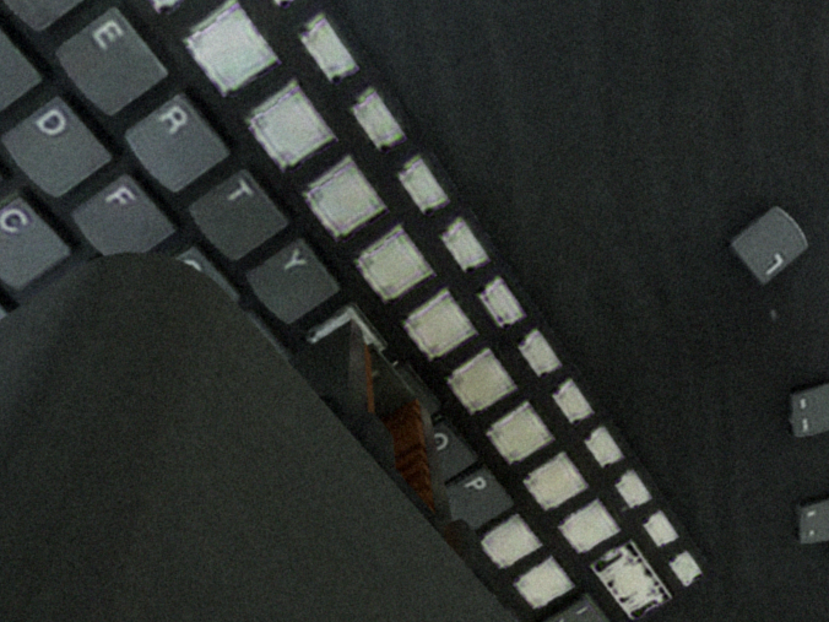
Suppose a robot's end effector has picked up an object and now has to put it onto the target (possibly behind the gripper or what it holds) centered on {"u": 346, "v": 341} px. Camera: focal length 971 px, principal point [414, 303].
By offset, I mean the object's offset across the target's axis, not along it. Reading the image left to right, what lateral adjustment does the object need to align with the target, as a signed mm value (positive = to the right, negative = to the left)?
-0.9 mm

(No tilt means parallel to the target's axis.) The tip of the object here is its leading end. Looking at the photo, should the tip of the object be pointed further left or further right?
It should be pointed further left.

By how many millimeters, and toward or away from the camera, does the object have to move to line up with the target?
2.8 mm away from the camera.
